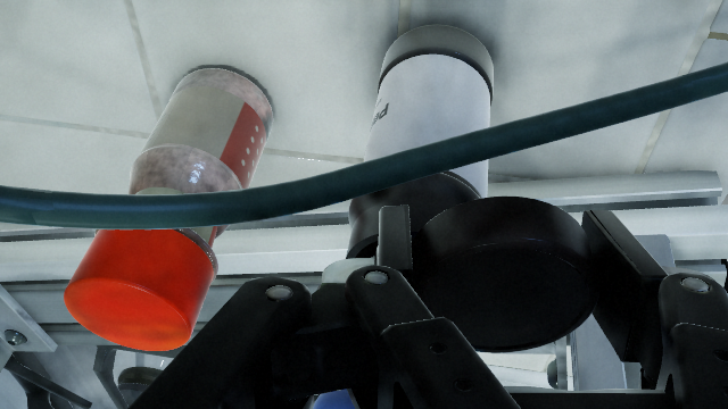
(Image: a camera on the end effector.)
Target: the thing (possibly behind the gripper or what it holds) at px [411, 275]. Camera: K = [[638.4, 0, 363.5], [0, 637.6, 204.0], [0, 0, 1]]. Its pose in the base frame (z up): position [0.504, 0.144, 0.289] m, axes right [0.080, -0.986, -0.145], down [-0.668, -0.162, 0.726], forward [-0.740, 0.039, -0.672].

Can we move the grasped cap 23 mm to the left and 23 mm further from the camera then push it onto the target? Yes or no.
No. Swing the grasped cap's tail end 6° to the left and 2° further from the camera, pivoting on its leading end. Then make that move, and guide it straight on.
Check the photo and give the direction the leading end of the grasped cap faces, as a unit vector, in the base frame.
[-0.05, 0.09, -0.99]
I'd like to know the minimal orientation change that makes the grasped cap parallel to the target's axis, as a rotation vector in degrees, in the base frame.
[-5, -3, 0]
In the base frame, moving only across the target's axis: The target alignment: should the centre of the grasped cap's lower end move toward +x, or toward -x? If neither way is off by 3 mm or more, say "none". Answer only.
-x
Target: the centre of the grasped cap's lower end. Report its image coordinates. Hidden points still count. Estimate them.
[496, 259]
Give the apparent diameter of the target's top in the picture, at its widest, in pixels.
137 px
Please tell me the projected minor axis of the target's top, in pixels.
81 px
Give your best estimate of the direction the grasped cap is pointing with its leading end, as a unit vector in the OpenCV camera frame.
[0.05, -0.70, 0.71]
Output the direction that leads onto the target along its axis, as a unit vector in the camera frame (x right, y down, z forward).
[0.15, -0.73, 0.67]
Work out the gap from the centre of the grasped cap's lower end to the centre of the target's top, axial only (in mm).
10 mm
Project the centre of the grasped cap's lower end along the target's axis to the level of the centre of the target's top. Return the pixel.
[496, 230]
